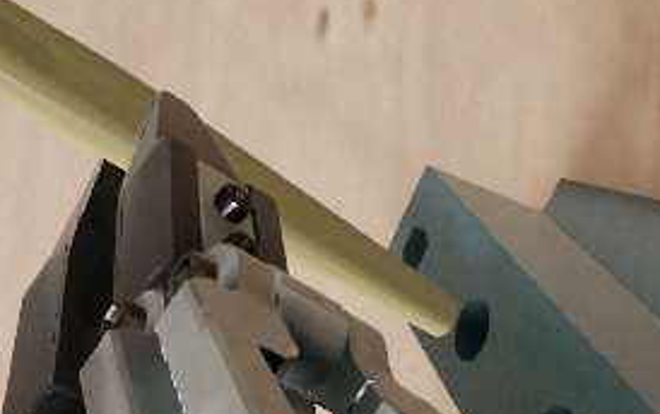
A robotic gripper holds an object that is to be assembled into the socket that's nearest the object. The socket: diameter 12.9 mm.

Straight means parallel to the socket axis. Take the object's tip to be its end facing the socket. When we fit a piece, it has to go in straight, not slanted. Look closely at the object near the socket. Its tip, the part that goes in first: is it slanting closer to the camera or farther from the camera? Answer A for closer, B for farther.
B
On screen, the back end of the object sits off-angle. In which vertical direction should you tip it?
Down
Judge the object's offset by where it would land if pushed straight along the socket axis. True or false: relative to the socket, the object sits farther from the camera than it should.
True
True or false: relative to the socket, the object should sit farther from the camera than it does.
False
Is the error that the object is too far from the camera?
Yes
